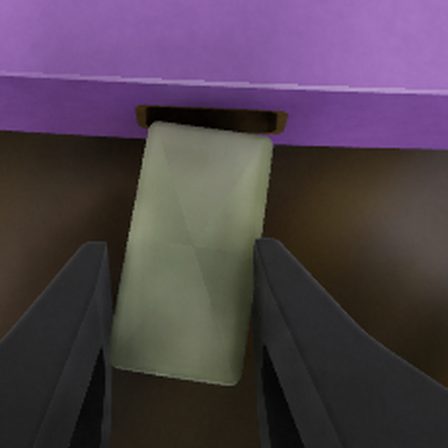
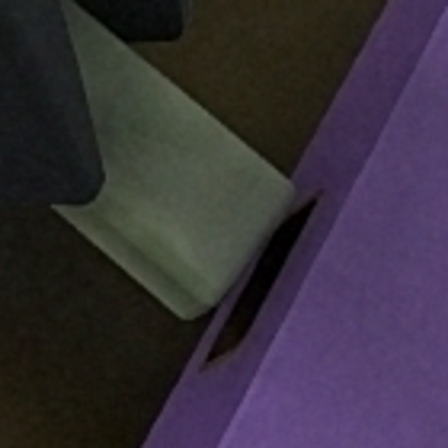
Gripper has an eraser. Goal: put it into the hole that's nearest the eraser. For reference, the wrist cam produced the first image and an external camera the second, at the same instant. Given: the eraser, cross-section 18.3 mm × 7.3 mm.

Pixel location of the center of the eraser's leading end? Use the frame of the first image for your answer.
(211, 134)

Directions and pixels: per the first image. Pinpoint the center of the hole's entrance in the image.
(211, 120)

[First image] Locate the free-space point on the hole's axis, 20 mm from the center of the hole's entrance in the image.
(205, 248)

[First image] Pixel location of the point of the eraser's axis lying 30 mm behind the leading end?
(179, 334)

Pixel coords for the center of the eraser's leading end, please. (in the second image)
(245, 257)

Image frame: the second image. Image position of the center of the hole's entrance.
(261, 280)

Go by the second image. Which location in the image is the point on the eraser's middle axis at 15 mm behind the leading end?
(134, 162)

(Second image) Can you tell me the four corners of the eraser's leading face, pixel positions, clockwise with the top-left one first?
(271, 210), (305, 186), (217, 309), (185, 328)

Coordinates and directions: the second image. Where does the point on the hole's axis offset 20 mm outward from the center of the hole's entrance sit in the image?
(104, 170)

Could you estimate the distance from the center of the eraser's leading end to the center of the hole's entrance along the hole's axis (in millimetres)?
3 mm

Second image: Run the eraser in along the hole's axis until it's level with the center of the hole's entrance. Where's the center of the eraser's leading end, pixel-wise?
(270, 274)

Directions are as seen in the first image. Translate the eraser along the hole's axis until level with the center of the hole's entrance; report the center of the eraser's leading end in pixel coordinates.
(212, 115)

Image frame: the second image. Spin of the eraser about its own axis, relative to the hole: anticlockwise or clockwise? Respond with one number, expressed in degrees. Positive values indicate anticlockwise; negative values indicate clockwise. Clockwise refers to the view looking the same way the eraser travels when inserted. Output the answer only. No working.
0

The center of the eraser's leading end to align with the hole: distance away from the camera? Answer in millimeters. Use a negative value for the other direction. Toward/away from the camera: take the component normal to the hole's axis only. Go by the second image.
2

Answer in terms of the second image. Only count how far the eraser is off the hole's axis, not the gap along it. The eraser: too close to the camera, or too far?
Too close

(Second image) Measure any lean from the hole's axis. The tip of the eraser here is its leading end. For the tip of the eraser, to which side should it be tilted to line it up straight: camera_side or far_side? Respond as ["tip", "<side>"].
["tip", "far_side"]

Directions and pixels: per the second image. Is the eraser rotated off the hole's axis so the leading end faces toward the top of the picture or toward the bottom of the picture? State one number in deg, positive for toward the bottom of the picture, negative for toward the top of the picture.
5

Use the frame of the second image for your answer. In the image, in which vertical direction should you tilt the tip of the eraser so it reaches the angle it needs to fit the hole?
Up

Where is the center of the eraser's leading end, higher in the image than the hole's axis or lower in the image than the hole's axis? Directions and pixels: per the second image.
higher
